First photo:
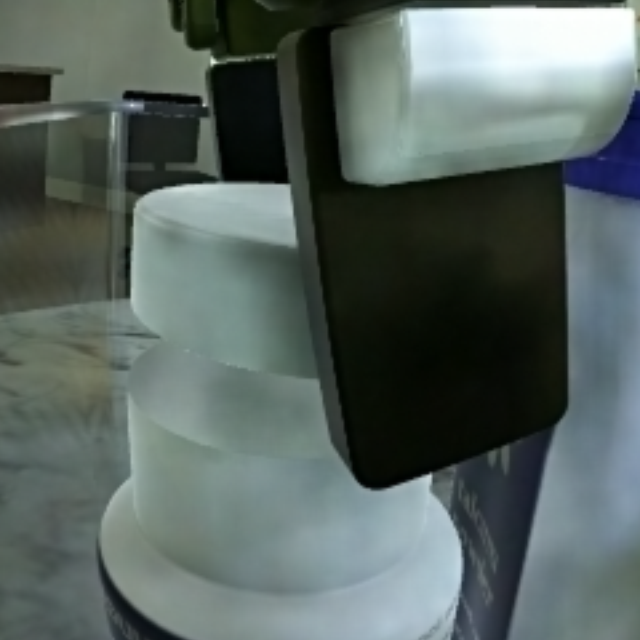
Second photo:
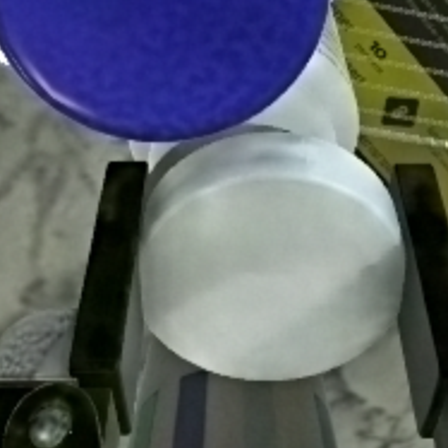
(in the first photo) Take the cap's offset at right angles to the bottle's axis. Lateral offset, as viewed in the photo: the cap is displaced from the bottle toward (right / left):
Right
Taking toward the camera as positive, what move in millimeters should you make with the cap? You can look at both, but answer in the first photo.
-3.0 mm
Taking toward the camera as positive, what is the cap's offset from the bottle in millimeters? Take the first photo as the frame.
3.0 mm
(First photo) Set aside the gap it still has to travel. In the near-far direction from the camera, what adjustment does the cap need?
Move it farther from the camera.
